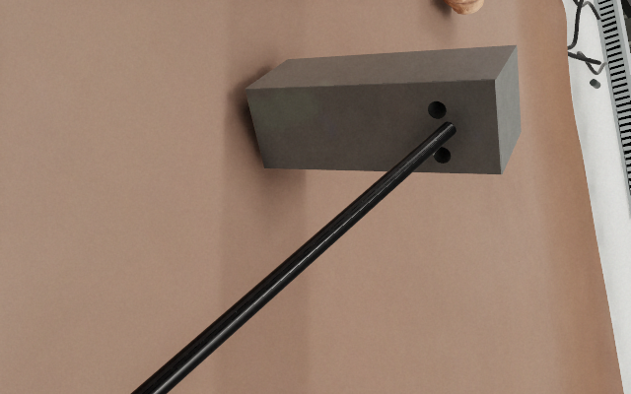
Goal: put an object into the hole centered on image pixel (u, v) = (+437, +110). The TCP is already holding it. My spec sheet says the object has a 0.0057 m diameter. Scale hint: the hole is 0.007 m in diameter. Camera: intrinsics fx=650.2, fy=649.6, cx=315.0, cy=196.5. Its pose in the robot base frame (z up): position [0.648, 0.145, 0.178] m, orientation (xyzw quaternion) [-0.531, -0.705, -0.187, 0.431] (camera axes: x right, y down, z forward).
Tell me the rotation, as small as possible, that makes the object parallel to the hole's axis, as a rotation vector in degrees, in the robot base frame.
[-10, -13, 0]

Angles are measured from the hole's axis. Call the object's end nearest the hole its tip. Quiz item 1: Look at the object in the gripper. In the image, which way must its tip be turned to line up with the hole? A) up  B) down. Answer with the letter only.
B

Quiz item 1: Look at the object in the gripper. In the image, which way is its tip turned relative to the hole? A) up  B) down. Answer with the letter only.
A

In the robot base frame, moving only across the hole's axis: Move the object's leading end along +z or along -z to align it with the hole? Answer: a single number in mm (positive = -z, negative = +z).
4

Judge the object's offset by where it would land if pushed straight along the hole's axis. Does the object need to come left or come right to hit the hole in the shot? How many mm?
Left, 6 mm

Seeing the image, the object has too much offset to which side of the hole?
The right

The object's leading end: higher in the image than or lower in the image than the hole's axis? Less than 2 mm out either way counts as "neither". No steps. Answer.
lower

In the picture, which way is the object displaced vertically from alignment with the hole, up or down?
Down

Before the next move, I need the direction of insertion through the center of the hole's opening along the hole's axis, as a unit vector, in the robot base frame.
[-0.78, 0.63, 0.00]

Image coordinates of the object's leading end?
[449, 128]

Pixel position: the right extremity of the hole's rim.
[446, 111]

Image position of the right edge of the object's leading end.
[456, 131]

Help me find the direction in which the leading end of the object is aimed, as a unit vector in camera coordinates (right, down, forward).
[0.63, -0.51, 0.58]

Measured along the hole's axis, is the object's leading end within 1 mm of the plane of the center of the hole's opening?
no

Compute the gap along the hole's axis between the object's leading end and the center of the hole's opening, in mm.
5 mm

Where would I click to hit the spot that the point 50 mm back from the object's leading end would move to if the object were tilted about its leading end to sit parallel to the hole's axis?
[406, 193]

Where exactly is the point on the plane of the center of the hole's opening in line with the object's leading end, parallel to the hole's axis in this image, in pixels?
[452, 123]

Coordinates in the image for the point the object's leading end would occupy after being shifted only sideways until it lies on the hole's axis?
[433, 115]
